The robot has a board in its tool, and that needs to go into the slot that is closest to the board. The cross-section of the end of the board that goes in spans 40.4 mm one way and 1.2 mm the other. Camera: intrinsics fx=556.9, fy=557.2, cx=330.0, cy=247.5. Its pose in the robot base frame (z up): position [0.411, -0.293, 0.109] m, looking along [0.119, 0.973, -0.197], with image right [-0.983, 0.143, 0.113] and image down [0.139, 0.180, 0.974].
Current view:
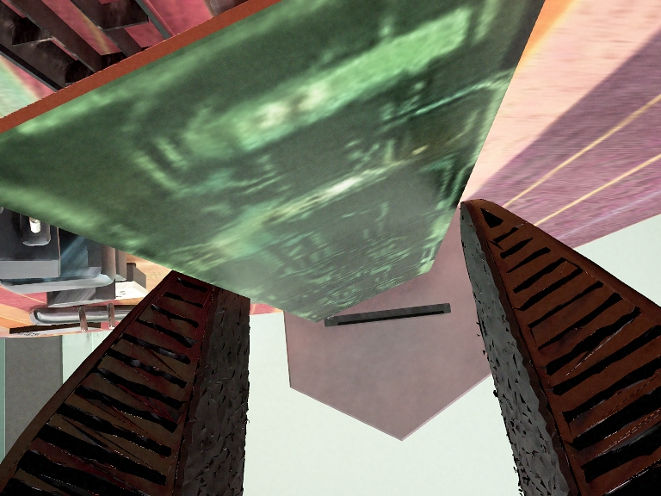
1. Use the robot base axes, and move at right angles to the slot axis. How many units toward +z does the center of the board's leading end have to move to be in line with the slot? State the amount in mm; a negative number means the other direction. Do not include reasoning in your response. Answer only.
+6.1

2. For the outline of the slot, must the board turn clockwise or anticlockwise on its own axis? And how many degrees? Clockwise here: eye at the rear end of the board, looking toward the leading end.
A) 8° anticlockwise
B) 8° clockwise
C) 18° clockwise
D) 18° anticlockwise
C

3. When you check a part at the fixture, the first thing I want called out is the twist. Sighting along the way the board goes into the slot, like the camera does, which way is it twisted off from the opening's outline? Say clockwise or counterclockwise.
counterclockwise

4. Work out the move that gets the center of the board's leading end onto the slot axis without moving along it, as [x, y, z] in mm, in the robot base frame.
[-3.4, 0.0, 6.1]

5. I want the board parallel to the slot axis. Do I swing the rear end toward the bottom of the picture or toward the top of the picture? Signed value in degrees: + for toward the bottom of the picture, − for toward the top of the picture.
0

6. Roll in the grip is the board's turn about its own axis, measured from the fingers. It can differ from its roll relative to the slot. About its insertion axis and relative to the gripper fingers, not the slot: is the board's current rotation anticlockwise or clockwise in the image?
anticlockwise

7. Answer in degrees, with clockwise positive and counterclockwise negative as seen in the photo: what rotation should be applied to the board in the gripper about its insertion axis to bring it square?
+18°

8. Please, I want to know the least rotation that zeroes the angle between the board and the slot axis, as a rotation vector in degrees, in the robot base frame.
[0, 0, 2]

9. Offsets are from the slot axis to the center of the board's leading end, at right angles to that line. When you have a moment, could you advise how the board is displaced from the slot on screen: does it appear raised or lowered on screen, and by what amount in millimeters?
Raised, 5.7 mm

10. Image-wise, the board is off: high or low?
High

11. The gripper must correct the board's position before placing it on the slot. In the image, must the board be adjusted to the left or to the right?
To the right

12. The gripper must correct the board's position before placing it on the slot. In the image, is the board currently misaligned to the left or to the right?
To the left

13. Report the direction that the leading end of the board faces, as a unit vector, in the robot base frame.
[0.03, 1.00, 0.00]

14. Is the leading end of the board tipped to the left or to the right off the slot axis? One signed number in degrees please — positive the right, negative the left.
-2

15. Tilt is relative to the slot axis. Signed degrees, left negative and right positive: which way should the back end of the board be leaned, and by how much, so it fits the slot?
-2°

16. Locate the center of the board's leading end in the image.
(371, 295)

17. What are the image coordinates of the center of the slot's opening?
(386, 315)

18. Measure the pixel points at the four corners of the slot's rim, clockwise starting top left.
(323, 317), (449, 302), (451, 312), (324, 327)

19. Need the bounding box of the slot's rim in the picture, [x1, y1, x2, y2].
[323, 302, 451, 327]

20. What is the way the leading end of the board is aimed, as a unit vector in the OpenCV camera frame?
[0.12, 0.18, 0.98]

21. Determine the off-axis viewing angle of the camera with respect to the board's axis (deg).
6°

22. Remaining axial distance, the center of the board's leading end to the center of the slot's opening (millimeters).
Can't tell exactly from nearly end-on: roughly 5 to 25 mm. A look from the side would help.

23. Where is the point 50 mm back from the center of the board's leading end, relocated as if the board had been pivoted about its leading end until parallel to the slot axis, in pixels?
(356, 274)

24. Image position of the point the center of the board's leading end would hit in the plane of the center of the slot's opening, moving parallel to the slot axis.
(374, 298)
